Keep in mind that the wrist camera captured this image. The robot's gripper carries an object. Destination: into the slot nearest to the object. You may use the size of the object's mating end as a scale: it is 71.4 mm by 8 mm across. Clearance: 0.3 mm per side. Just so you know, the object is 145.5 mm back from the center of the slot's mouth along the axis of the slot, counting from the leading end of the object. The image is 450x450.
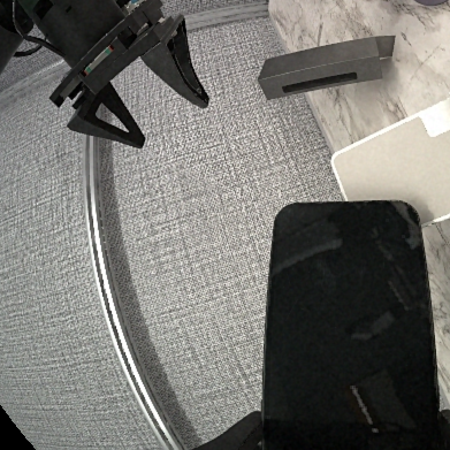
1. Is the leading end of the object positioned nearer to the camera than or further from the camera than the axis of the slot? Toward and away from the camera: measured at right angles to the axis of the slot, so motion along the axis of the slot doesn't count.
nearer
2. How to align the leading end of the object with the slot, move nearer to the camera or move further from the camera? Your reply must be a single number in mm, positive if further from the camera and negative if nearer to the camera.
30.5
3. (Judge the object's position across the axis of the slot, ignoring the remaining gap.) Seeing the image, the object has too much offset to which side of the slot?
The right
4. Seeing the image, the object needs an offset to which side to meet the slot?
The left
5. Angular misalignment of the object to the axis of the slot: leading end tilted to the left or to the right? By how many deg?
1.0° left
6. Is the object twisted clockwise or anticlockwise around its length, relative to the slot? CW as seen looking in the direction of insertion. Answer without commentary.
clockwise
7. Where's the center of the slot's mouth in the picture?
[318, 82]
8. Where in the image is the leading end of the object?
[346, 203]
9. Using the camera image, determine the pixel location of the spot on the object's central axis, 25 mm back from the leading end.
[347, 250]
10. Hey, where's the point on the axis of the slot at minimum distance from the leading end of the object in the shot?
[306, 228]
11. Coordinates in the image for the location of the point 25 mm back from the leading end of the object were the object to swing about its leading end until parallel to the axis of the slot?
[346, 250]
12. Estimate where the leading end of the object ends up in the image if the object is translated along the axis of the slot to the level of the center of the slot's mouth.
[344, 55]
